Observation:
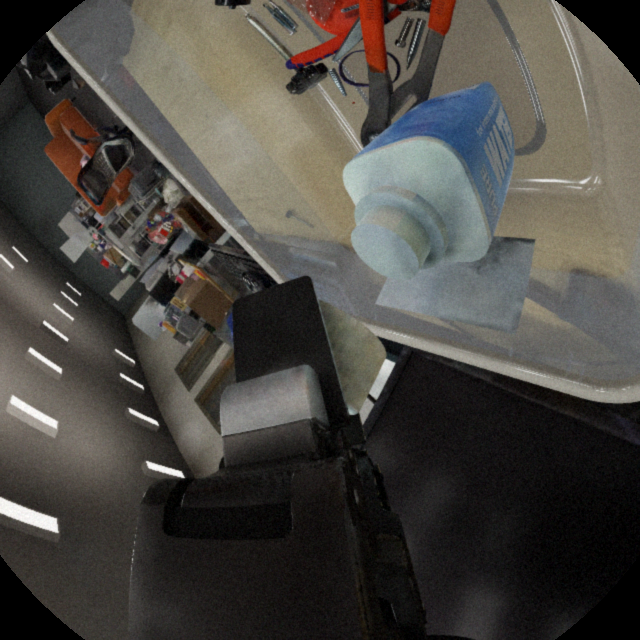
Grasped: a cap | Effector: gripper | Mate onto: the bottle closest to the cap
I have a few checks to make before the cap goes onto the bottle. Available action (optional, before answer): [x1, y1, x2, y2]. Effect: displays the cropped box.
[210, 150, 450, 390]
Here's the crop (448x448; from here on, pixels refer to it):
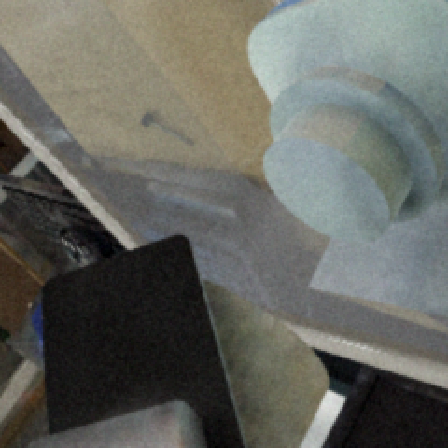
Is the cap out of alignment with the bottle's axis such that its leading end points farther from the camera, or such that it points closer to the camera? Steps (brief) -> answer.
If it were straight, the cap would be seen about 76° from end-on
It's seen about 72° from end-on
Its back end leans 76 - 72 = 4° closer to the camera, so its leading end points farther from the camera
Answer: Farther
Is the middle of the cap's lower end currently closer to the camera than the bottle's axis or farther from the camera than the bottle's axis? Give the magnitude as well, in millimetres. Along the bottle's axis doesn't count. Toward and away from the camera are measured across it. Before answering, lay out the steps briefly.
Leading end at [220, 337], bottle at [324, 193]
Gap along the axis ≈ 34.7 mm
Pushed straight on, it lands at [319, 196]
Its miss has a component of 4.6 px farther from the camera
Scale that way ≈ 2.77 px/mm
Offset = 4.6 / 2.77 = 1.7 mm
Answer: 1.7 mm farther
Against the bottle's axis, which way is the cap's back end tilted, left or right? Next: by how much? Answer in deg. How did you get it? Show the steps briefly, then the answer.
Leading end at [220, 337]
10 mm back along its center line: [193, 387]
If it were straight, that would be at [187, 384]
The difference has a component of 6.6 px right
At about 5.96 px/mm, that's 6.6 / 5.96 = 1.1 mm
Its back end leans asin(1.1 / 10) = 6° that way, so its leading end points left
Answer: 6° right
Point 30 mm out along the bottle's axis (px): [239, 314]
